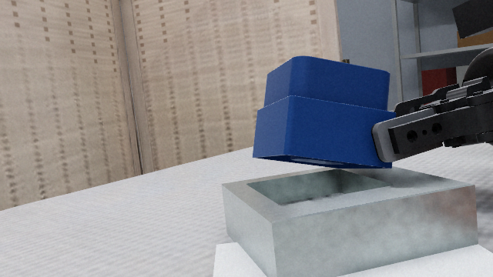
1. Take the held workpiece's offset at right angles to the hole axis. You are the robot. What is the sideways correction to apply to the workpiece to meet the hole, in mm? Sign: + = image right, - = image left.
-3.0 mm
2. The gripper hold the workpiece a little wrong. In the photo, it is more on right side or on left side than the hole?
Right side
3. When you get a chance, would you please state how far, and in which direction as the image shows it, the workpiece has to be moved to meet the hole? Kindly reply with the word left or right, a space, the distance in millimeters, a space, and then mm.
left 3.0 mm
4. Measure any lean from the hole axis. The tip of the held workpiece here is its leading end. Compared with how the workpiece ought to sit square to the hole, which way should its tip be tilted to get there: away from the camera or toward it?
Away from the camera
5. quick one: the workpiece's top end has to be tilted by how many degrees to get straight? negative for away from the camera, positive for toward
+13°
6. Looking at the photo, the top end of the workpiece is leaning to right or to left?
right
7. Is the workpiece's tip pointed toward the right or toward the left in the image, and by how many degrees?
Toward the left, 11°
